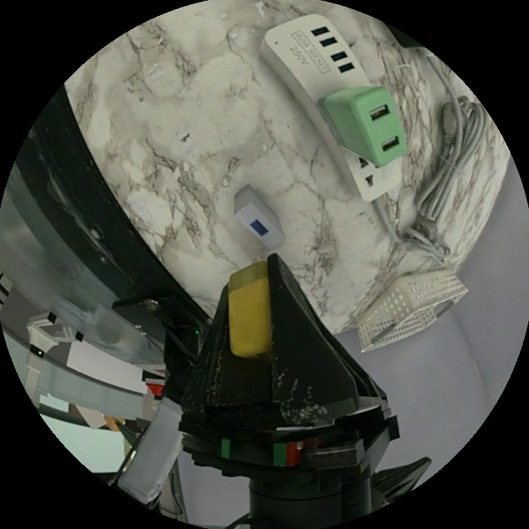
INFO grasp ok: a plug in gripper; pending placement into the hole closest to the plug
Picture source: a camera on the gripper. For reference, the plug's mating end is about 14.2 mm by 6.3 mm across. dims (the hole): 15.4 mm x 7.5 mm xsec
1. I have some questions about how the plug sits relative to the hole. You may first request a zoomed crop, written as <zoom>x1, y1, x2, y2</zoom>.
<zoom>190, 210, 360, 380</zoom>
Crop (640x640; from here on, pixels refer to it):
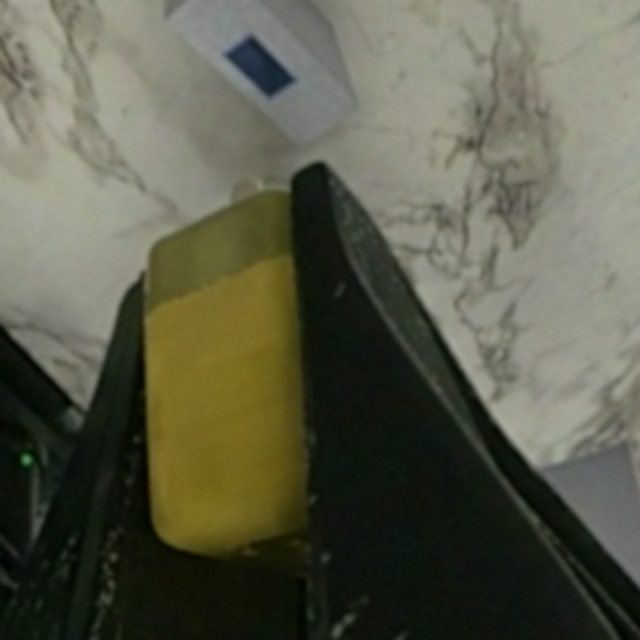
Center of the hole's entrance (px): (260, 67)
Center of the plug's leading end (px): (263, 201)
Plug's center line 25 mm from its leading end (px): (281, 319)
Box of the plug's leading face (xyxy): [230, 172, 295, 227]
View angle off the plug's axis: 48°
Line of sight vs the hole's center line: 36°
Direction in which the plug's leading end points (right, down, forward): [-0.12, -0.74, 0.66]
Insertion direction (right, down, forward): [-0.12, -0.72, 0.68]
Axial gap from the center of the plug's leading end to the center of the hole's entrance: 35.6 mm
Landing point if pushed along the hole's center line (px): (246, 82)
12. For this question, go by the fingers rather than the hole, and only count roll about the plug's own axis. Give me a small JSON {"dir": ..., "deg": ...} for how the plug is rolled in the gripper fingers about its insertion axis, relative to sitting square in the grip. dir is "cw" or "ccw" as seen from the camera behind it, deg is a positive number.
{"dir": "cw", "deg": 9}
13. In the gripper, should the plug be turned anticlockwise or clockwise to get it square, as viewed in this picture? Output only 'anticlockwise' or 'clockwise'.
anticlockwise
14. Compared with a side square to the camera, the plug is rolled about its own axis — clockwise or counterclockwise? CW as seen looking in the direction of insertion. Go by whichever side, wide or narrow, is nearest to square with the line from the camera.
Counterclockwise
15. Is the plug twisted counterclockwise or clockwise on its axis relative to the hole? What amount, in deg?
8° clockwise
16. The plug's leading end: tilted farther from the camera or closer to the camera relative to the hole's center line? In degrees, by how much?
1° closer
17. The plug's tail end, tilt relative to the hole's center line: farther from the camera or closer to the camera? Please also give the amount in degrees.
1° farther
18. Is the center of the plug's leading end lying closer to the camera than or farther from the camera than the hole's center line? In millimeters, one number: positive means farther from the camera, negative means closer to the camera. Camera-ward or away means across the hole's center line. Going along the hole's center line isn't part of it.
3.2
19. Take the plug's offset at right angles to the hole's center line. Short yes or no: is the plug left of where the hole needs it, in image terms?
Yes
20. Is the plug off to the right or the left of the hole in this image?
The left
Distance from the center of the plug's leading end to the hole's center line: 4.7 mm
